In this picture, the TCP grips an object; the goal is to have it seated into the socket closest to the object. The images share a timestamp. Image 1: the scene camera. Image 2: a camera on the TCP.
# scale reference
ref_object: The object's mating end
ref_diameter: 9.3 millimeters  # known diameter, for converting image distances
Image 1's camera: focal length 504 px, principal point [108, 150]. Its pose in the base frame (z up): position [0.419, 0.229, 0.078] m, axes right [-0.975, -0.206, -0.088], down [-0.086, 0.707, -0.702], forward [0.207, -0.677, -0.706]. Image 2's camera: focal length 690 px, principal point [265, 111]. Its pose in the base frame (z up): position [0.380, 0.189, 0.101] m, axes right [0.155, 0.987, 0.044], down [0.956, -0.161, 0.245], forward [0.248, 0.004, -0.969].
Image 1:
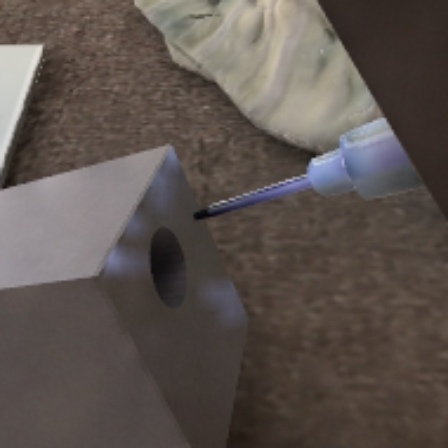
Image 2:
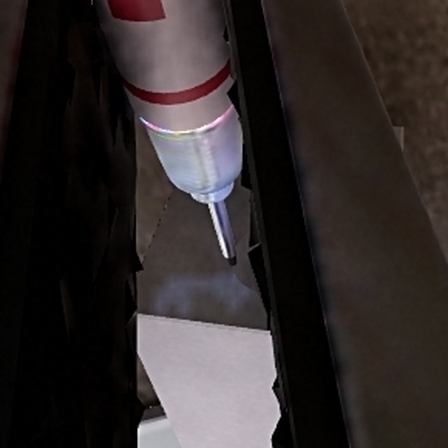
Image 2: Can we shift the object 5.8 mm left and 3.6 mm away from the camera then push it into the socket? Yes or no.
No. That move goes the wrong way. Swing the object's rear end 10° away from the camera, pivoting on its leading end. Move the object 5.8 mm right and 3.6 mm away from the camera. Then guide it straight in.
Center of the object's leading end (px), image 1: [193, 217]
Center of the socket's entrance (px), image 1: [169, 267]
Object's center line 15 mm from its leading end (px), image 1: [285, 188]
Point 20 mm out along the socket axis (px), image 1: [301, 249]
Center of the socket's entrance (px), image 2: [274, 256]
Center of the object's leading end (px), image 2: [232, 263]
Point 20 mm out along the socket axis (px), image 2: [256, 160]
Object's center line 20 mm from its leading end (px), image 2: [210, 182]
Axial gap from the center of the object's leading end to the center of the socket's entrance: 5.4 mm
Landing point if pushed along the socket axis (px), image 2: [238, 286]
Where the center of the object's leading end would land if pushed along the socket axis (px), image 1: [162, 222]
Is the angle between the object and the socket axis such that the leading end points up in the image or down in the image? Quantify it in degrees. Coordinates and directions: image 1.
6° down
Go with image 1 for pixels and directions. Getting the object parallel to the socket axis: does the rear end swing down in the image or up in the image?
Down
